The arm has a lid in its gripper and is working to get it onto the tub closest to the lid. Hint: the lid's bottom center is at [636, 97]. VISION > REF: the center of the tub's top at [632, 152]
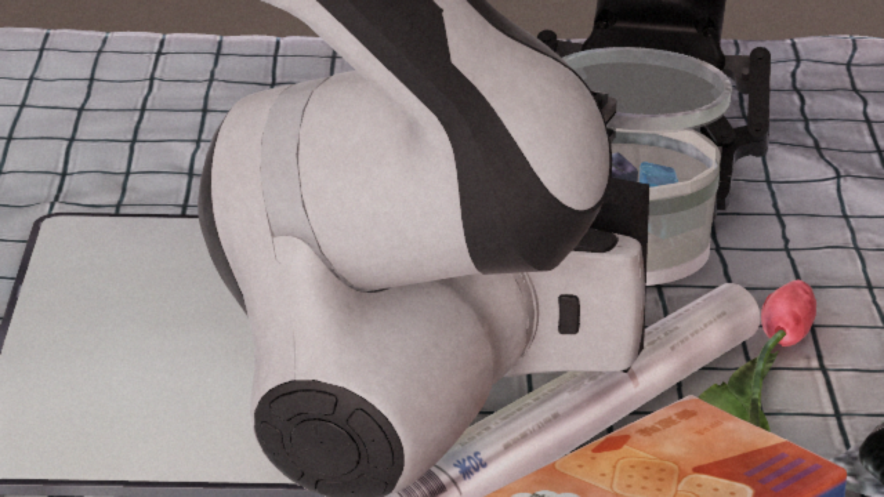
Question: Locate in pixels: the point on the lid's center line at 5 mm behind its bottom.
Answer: [636, 88]

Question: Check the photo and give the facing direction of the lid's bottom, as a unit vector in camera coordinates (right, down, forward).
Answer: [-0.03, 0.90, 0.43]

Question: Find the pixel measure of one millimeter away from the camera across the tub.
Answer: 0.7

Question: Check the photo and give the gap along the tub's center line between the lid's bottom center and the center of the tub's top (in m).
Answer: 0.0339 m

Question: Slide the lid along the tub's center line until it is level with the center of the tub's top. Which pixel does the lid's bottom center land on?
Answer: [633, 153]
